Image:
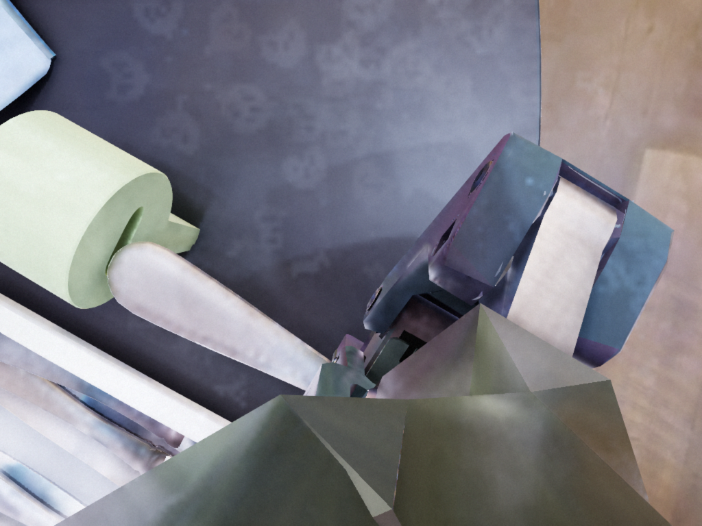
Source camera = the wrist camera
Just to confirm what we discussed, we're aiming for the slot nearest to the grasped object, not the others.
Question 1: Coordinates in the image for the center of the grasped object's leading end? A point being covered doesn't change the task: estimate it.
[111, 259]

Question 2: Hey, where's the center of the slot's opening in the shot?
[124, 241]

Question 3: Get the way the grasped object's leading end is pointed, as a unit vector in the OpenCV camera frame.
[-0.87, -0.50, -0.04]

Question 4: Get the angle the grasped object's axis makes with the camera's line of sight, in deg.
74 deg

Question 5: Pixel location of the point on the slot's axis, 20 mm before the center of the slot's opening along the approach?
[181, 274]

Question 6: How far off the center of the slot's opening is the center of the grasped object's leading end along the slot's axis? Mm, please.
2.1 mm

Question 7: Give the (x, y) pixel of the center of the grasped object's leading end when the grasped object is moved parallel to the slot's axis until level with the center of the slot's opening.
[105, 255]

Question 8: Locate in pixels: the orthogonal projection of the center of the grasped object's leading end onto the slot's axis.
[130, 244]

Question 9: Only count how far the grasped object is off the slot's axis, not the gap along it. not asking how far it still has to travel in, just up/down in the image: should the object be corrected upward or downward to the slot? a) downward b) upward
b

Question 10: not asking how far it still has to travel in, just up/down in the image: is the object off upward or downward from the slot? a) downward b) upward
a

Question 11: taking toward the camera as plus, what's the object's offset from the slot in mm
+5.1 mm

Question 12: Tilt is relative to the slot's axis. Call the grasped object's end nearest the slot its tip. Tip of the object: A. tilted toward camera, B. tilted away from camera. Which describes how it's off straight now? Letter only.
A

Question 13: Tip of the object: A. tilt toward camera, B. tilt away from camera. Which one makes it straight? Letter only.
B
